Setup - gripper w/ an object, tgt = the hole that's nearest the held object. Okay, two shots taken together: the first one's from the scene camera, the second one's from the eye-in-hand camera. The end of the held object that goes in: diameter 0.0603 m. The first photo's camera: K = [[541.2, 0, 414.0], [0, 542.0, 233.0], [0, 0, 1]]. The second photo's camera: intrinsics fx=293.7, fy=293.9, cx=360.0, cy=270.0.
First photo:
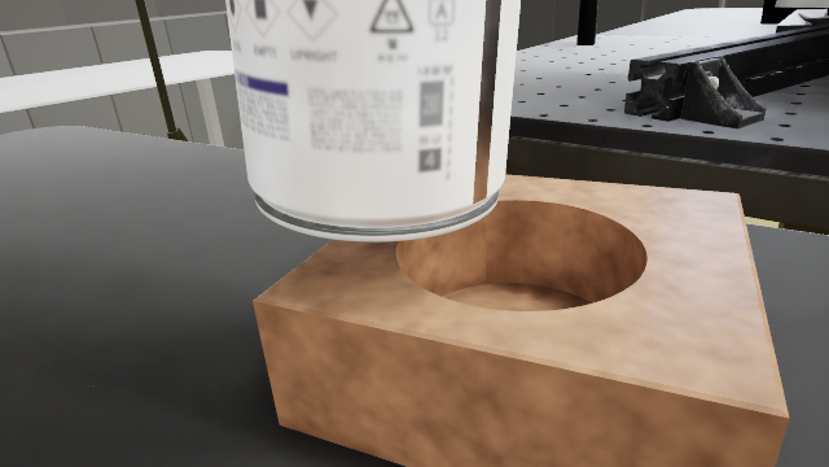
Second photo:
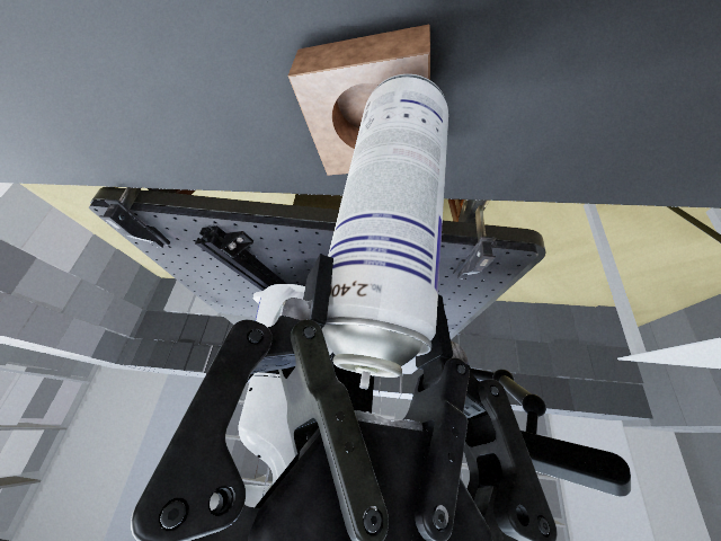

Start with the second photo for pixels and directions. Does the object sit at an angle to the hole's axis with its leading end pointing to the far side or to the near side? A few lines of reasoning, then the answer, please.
Leading end at (405,114)
50 mm back along its center line: (398,165)
If it were straight, that would be at (403,163)
The difference has a component of 2.1 px to the far side
At about 1.22 px/mm, that's 2.1 / 1.22 = 1.7 mm
Its tail end leans asin(1.7 / 50) = 2° that way, so its leading end points to the near side
Answer: Near side
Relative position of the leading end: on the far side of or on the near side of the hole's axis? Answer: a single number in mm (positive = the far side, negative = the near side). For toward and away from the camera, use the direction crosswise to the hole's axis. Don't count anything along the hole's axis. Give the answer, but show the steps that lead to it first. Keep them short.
The second photo: leading end at (405,114), hole at (369,121)
The first photo: leading end at (378,190), hole at (516,244)
Let g be the gap along the axis, d the offset away from the second photo's camera, and s the offset to the right in the second photo
s ≈ 27.8 mm
In the second photo it looks -8.2 mm out along the axis: 0.58 g + 0.81 d - 0.07 s = -8.2
In the first photo it looks 12.5 mm out along the axis: 0.9 g + 0.39 d + 0.2 s = 12.5
Solving: g = 16.0 mm, d = -19.2 mm
Answer: -19.2
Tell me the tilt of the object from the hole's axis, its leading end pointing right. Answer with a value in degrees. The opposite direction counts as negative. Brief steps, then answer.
Leading end at (405,114)
50 mm back along its center line: (398,165)
If it were straight, that would be at (403,163)
The difference has a component of 5.0 px left
At about 1.53 px/mm, that's 5.0 / 1.53 = 3.3 mm
Its tail end leans asin(3.3 / 50) = 4° that way, so its leading end points right
Answer: +4
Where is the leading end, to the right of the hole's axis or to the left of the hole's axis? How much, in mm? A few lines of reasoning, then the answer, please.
Leading end at (405,114), hole at (369,121)
Gap along the axis ≈ 16.2 mm
Pushed straight in, it lands at (406,101)
Its miss has a component of 35.3 px right
Scale that way ≈ 1.27 px/mm
Offset = 35.3 / 1.27 = 27.8 mm
Answer: Right, 27.8 mm
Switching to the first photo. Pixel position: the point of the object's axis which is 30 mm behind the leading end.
(376,63)
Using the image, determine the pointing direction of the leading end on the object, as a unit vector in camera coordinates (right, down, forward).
[-0.01, 0.90, 0.43]
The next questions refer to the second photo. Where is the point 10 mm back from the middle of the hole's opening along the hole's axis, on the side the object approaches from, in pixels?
(367,129)
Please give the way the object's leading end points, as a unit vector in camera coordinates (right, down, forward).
[0.17, -0.89, 0.43]
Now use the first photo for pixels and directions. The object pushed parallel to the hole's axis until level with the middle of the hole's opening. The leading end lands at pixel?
(384,249)
